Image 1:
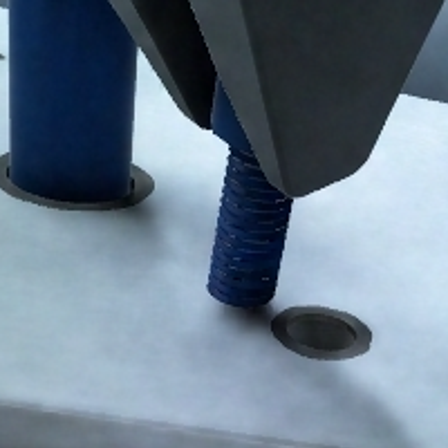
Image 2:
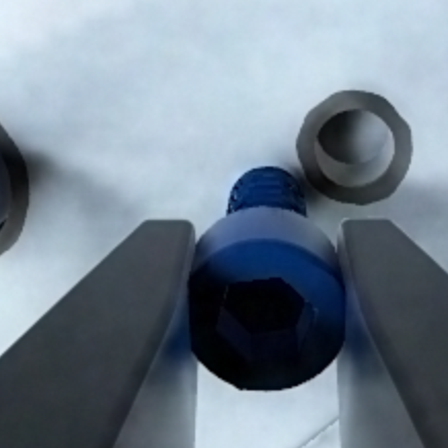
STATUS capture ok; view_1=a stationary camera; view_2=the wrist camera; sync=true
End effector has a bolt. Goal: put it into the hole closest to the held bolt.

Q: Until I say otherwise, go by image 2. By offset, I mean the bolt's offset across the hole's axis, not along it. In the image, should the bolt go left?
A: No

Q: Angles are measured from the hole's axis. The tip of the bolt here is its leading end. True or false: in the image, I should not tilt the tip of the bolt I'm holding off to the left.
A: True

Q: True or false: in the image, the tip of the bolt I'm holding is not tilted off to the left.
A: False

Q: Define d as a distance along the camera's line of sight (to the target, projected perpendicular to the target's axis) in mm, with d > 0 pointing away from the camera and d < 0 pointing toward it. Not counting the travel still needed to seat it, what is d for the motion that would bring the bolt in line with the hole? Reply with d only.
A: -6.1

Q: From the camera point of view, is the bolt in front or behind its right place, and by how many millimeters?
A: Behind, 6.1 mm

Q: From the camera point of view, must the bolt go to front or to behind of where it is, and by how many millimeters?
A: To front, 6.1 mm
